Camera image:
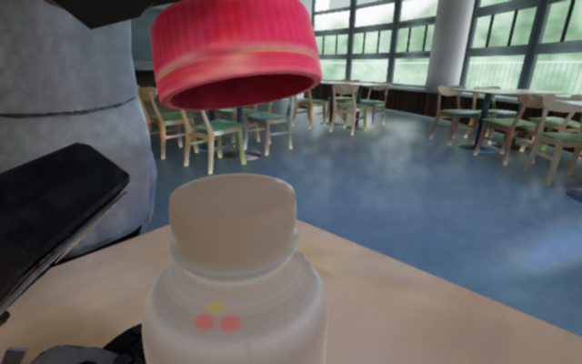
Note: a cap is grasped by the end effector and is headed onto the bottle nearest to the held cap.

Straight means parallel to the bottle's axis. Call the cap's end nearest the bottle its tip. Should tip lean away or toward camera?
away

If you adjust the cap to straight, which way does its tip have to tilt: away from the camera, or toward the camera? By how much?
Away from the camera, 15 degrees
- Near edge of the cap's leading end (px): (241, 74)
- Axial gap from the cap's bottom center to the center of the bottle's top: 29 mm
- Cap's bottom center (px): (244, 94)
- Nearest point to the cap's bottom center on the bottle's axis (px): (229, 92)
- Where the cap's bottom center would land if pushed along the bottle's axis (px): (247, 198)

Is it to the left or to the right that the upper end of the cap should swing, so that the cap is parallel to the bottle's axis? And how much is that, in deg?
8° right

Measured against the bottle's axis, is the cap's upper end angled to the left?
Yes

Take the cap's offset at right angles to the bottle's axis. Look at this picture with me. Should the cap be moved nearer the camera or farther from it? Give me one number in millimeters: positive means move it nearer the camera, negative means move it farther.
-5 mm
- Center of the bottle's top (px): (234, 192)

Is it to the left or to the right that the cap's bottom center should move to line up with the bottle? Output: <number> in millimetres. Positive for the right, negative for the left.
-4
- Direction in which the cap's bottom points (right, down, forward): [0.16, 0.98, 0.10]
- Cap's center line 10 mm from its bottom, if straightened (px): (242, 53)
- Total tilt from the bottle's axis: 17°
